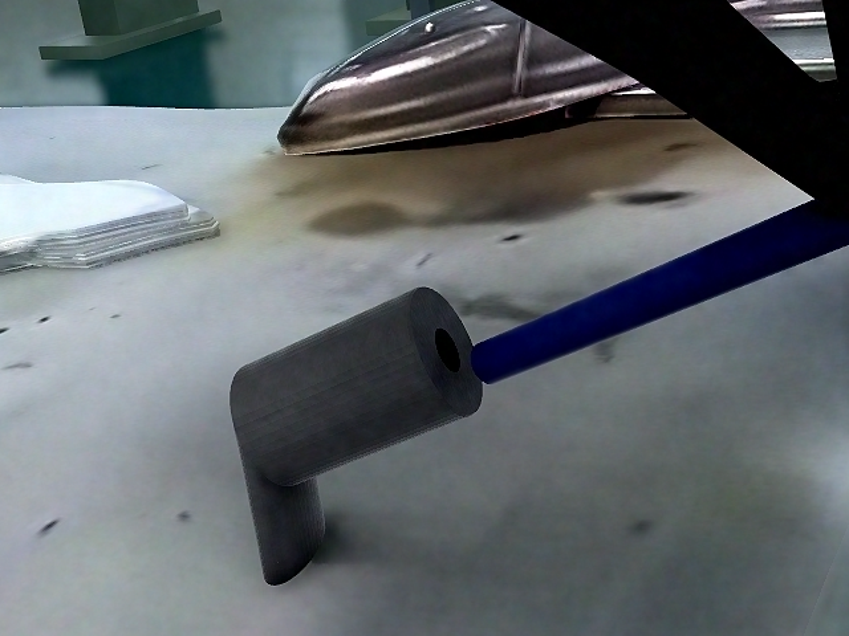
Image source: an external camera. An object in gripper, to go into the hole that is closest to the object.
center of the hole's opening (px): (447, 350)
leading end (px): (478, 366)
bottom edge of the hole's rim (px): (456, 371)
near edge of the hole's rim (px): (438, 353)
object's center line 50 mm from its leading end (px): (717, 268)
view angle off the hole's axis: 67°
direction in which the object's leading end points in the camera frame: [-0.67, 0.32, 0.67]
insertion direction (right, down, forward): [-0.84, 0.37, 0.40]
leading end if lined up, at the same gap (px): (471, 339)
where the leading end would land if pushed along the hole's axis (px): (454, 376)
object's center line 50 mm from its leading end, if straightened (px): (749, 255)
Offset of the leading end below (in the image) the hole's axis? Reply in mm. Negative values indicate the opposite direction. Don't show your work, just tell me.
4.8
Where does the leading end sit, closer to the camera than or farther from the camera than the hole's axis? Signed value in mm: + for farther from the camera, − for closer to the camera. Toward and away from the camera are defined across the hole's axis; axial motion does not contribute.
-1.9
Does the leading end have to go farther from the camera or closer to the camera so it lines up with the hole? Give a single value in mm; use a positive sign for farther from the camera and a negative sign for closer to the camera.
1.9
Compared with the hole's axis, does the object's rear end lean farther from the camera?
no
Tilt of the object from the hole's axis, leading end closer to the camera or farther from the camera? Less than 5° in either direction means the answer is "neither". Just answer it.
farther
